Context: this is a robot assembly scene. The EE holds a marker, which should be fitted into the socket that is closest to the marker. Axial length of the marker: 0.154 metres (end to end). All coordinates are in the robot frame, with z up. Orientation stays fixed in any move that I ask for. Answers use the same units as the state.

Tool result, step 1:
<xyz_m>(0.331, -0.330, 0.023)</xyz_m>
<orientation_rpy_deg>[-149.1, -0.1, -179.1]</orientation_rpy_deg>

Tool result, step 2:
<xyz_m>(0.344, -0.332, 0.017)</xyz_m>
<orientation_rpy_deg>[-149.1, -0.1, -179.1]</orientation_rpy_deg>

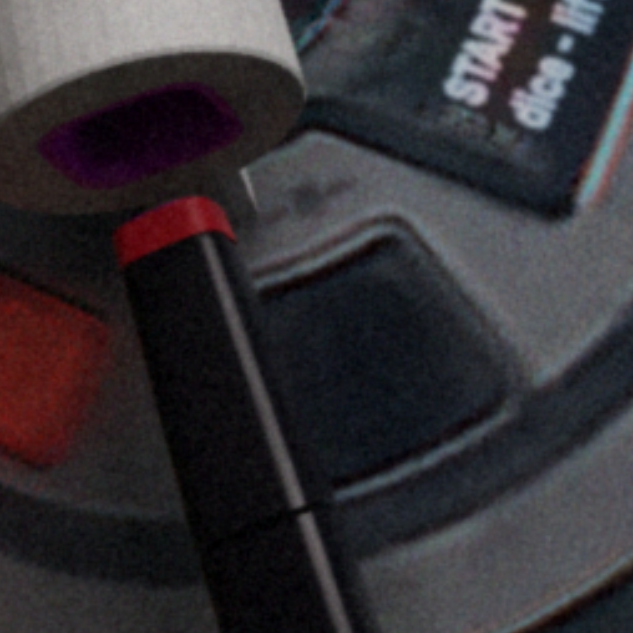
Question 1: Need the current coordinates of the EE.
(0.344, -0.332, 0.017)

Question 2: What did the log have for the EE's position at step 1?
(0.331, -0.330, 0.023)
